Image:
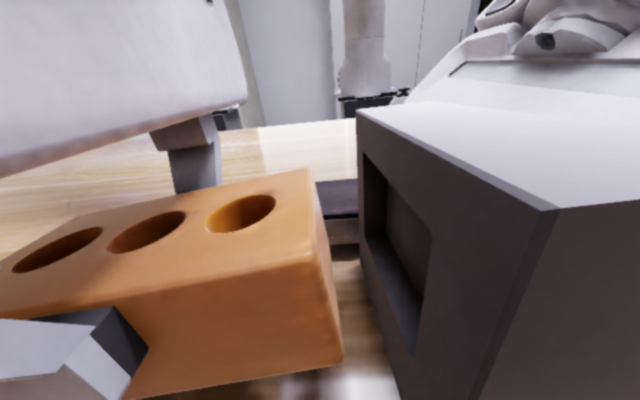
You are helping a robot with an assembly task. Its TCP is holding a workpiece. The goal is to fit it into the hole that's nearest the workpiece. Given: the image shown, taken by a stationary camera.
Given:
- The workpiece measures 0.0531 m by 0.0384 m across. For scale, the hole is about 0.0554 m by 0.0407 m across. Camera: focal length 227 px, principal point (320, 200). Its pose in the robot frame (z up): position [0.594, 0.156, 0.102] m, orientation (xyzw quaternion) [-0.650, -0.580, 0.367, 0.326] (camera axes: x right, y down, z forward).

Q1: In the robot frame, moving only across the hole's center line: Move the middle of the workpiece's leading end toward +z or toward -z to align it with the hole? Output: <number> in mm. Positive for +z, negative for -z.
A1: 2
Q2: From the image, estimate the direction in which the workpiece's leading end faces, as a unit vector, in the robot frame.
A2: [-0.01, 1.00, 0.10]
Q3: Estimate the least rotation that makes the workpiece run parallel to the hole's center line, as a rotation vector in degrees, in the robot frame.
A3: [-6, 0, -1]
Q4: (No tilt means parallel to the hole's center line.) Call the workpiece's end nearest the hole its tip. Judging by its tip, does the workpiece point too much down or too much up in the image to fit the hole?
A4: up
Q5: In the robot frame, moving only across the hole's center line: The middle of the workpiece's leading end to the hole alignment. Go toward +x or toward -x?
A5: +x
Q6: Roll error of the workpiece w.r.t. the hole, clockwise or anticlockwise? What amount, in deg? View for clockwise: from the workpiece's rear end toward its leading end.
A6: Clockwise, 1°
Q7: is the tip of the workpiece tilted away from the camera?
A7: no
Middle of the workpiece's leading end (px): (325, 245)
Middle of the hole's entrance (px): (382, 235)
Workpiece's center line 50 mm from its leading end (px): (181, 273)
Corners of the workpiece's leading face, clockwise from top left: (311, 165), (328, 241), (346, 364), (316, 255)
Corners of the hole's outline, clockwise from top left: (362, 150), (433, 233), (413, 365), (364, 235)
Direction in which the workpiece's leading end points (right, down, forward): [0.98, -0.20, -0.05]
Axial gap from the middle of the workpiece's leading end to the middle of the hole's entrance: 19 mm
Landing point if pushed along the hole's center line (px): (381, 239)
